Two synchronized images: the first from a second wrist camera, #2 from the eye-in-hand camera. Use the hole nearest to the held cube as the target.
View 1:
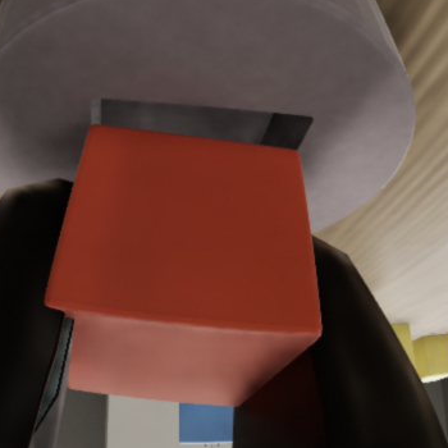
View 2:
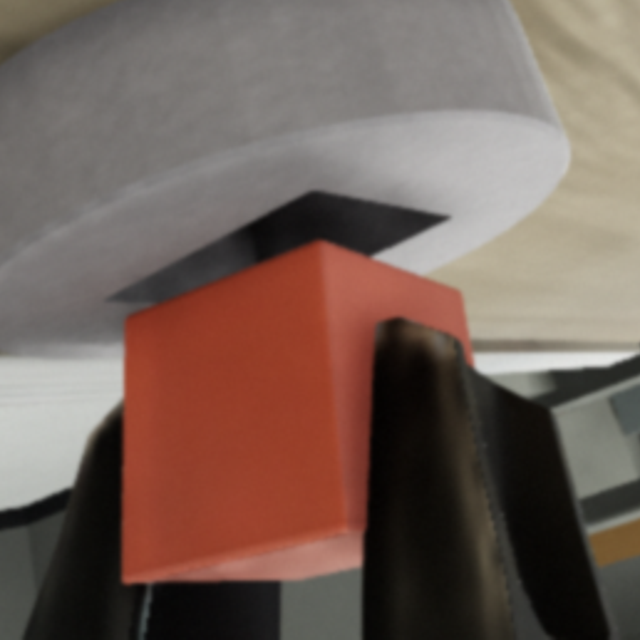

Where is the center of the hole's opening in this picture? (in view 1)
[190, 168]

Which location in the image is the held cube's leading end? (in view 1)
[184, 201]

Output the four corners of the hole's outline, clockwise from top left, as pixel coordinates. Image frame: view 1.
[90, 97], [315, 117], [259, 218], [94, 208]

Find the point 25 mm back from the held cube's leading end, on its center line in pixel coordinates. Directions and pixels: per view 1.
[173, 350]

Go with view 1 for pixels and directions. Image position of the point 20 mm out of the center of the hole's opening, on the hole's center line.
[192, 287]

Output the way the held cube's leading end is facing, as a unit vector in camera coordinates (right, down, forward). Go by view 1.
[0.07, -0.73, 0.68]

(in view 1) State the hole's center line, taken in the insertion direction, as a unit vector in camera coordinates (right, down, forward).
[0.01, -0.84, 0.54]

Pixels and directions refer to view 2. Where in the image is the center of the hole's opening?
[286, 257]

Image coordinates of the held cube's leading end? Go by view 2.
[299, 301]

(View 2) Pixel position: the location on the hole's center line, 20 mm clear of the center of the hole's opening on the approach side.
[330, 425]

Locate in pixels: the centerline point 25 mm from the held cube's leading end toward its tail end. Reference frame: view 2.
[317, 529]

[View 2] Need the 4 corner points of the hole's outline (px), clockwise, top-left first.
[99, 301], [312, 189], [454, 217], [268, 306]

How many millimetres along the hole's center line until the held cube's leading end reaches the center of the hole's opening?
5.2 mm

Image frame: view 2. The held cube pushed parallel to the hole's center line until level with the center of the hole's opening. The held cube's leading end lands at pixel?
[288, 260]

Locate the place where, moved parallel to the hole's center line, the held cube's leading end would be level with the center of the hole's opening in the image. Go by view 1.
[183, 173]

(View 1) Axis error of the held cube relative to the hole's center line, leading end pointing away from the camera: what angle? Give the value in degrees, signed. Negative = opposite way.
10

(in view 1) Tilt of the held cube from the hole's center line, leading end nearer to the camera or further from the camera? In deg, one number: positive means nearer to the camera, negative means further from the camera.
-10

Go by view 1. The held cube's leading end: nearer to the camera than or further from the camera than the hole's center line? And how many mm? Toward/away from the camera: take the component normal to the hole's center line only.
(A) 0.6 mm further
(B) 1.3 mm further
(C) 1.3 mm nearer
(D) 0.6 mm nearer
B

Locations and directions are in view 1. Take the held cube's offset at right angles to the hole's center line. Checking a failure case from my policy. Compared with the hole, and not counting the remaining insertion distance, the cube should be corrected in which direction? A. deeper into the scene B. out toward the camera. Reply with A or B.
B

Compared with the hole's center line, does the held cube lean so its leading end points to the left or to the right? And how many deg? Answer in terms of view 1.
right, 3°

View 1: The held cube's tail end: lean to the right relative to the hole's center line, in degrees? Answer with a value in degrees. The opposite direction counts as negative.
-3

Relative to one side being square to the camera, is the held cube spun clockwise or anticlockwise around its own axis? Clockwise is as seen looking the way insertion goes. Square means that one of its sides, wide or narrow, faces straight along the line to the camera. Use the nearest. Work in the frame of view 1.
clockwise

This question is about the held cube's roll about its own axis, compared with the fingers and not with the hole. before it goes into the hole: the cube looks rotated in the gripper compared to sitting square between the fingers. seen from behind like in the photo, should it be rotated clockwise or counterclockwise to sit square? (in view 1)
clockwise

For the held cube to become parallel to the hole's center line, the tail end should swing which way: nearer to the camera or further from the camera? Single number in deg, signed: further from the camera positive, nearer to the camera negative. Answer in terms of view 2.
5

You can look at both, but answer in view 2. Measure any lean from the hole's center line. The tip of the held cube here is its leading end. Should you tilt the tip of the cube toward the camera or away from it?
toward
